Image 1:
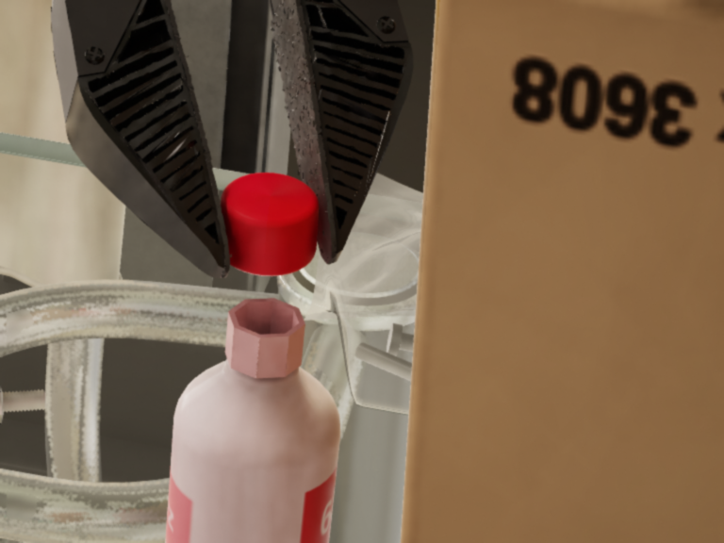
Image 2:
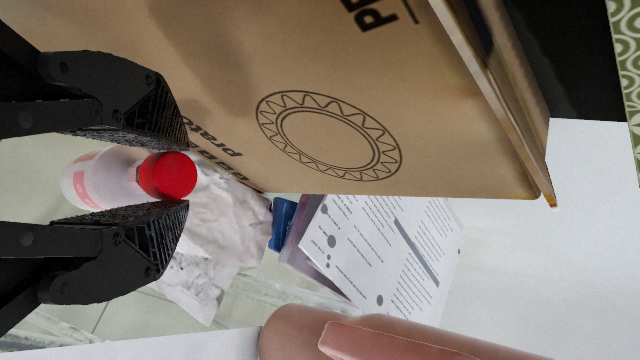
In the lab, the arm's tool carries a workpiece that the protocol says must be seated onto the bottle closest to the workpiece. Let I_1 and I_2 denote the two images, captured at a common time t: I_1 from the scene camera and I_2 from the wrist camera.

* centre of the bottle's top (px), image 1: (267, 317)
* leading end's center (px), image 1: (265, 250)
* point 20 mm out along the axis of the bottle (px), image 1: (273, 246)
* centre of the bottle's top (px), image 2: (152, 175)
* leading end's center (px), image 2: (161, 175)
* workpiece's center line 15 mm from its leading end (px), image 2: (177, 175)
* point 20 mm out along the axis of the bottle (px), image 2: (169, 174)
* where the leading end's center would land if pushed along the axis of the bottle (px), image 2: (146, 176)
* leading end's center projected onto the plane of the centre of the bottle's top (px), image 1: (261, 310)

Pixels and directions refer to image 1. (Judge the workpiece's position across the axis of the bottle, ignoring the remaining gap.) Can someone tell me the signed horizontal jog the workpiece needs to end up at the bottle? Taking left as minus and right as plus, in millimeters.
+2 mm

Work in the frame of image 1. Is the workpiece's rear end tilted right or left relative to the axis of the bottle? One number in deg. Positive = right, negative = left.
0

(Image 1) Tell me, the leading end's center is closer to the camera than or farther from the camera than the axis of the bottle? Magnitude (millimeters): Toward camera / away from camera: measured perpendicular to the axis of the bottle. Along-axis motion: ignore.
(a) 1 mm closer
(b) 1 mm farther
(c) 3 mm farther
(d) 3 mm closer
c

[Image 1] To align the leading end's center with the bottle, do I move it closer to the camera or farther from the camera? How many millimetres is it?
closer, 3 mm

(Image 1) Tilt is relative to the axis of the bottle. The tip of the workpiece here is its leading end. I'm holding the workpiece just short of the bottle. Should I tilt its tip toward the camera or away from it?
Toward the camera.

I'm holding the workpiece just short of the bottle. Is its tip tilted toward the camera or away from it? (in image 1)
Away from the camera.

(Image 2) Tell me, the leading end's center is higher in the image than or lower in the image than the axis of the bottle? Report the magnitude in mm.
0 mm
